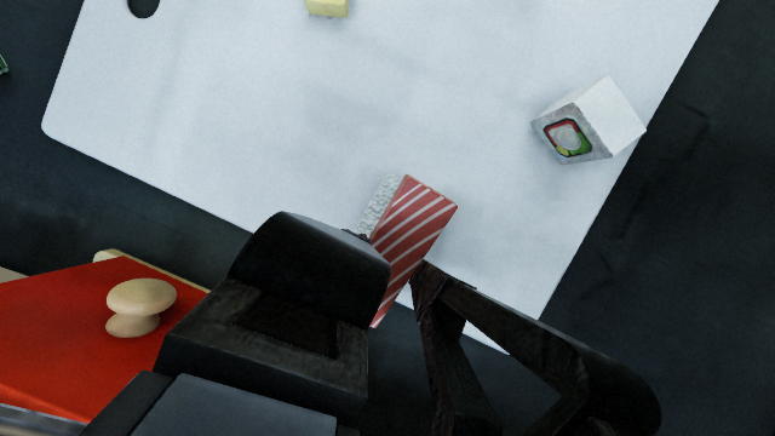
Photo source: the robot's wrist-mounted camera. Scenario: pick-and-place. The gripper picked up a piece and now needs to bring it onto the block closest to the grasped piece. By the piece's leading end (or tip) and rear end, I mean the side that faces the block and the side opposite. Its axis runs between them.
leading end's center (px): (389, 251)
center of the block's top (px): (384, 240)
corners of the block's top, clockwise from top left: (386, 171), (442, 203), (383, 305), (328, 275)
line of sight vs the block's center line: 10.5°
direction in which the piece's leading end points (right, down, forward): [-0.04, -0.34, 0.94]

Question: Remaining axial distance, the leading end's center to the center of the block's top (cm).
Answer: Unclear when looking along the axis: roughly 1.80 to 3.30 cm. A side view would help.
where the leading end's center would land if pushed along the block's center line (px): (388, 242)

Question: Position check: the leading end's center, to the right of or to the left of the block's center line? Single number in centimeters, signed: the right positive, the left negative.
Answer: 0.26

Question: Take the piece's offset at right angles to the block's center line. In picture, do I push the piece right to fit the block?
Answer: No

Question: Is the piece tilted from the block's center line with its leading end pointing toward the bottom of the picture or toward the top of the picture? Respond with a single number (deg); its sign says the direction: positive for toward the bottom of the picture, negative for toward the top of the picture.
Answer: -15.0

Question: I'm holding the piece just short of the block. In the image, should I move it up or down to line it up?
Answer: up

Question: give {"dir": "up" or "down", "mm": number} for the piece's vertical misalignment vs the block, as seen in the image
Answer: {"dir": "down", "mm": 1.6}

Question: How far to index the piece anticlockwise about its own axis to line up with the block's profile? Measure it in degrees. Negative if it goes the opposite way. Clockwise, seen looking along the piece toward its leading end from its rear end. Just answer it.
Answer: -0.5
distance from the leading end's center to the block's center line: 0.31 cm
